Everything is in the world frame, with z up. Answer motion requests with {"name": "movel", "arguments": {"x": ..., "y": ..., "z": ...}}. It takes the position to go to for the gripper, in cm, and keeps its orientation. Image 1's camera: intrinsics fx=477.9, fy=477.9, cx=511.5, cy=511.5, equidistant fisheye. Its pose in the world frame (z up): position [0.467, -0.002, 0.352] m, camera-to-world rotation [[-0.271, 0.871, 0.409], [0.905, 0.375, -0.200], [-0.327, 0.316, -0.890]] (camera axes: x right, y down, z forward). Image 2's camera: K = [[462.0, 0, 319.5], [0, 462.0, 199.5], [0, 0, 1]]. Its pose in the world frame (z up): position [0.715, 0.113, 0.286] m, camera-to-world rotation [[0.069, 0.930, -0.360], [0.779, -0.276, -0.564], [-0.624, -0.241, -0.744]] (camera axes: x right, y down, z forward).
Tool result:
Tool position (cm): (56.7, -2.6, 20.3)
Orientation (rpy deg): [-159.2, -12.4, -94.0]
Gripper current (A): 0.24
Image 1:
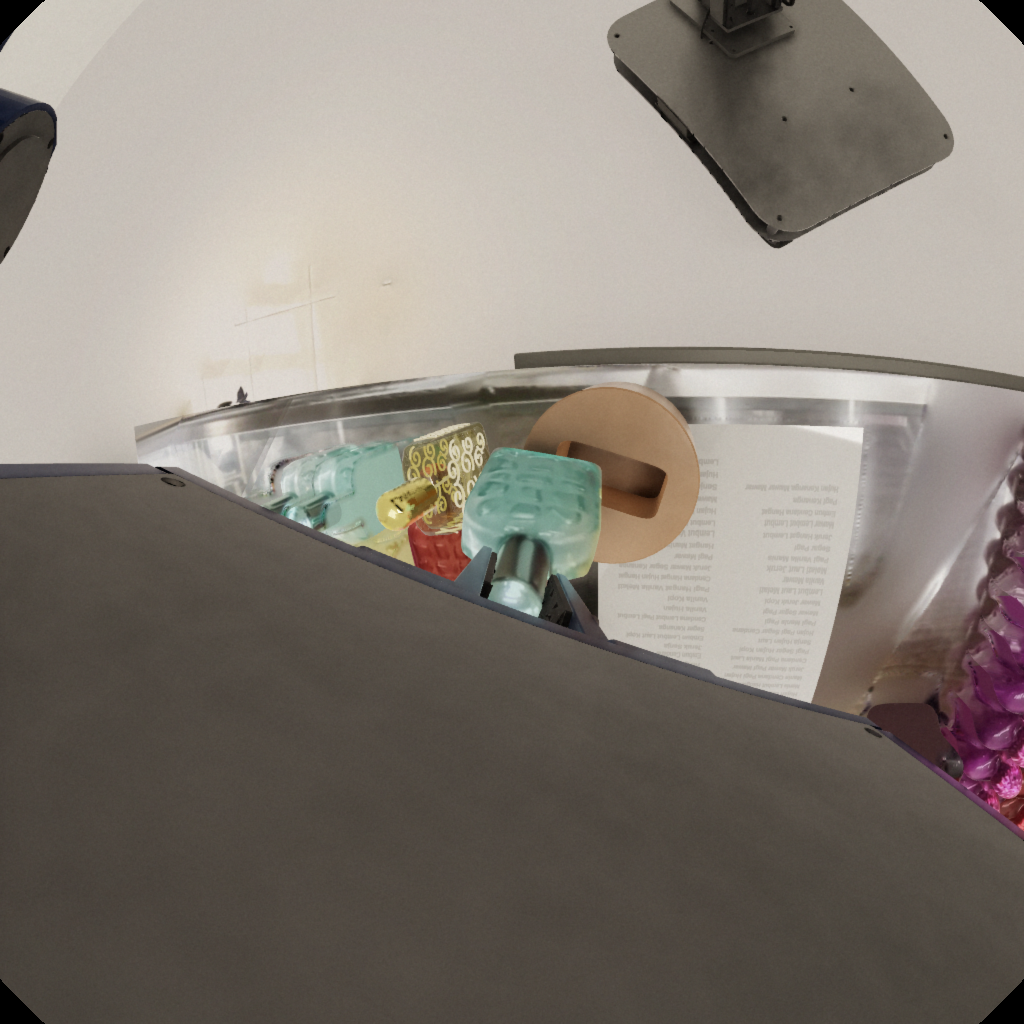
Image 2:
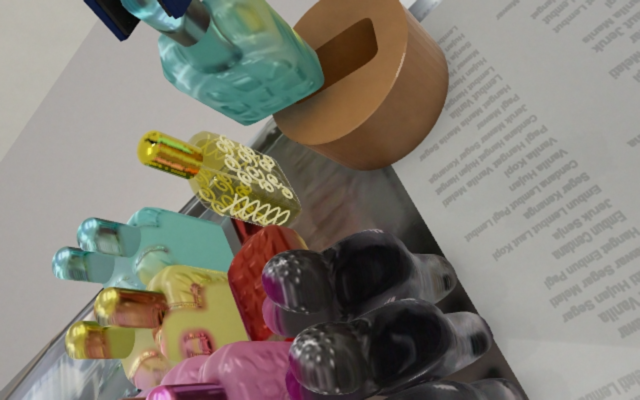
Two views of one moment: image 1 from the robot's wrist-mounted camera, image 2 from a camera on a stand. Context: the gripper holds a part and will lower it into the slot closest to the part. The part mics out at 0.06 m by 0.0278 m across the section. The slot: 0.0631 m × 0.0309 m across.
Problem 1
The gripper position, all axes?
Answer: (56.7, -2.6, 20.3)
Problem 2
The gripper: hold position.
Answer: {"name": "movel", "arguments": {"x": 56.7, "y": -2.6, "z": 20.3}}
